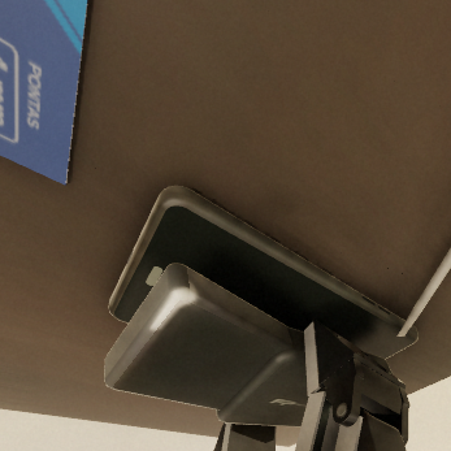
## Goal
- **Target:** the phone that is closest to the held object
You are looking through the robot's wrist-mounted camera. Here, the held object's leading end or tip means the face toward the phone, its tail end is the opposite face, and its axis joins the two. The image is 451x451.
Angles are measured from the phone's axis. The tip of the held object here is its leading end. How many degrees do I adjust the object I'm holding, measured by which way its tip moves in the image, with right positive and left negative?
9.5°
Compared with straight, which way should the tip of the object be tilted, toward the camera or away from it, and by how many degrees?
Toward the camera, 2.9°
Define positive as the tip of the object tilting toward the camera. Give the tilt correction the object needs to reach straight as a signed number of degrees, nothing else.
2.9
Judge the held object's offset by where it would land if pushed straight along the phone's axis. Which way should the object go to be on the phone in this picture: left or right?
right
